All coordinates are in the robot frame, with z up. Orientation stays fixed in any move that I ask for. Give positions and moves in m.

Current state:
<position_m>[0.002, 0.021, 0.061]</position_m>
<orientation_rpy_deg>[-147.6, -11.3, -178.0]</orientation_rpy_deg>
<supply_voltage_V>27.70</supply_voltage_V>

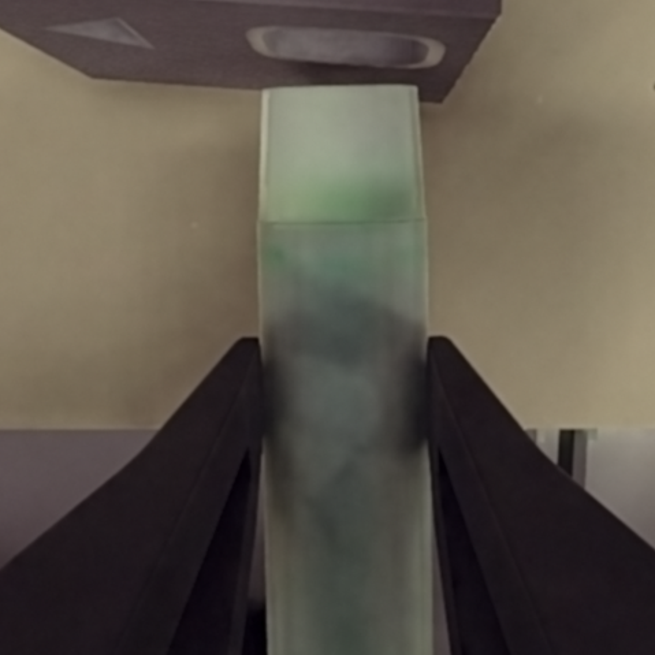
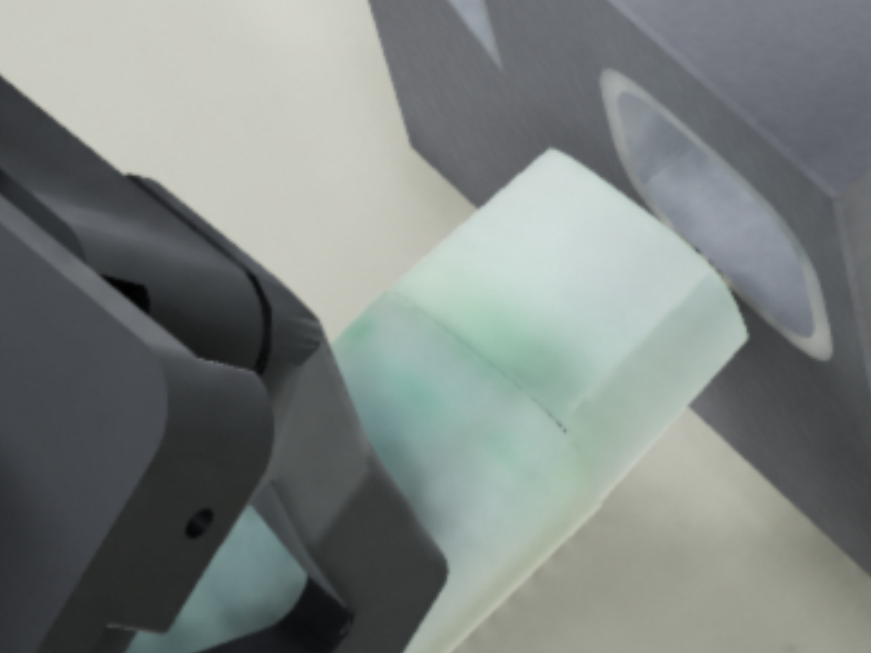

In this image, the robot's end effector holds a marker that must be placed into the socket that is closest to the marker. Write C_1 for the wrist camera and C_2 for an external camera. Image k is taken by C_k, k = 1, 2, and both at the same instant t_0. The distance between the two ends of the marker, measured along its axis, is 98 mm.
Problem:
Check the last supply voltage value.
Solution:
27.70 V
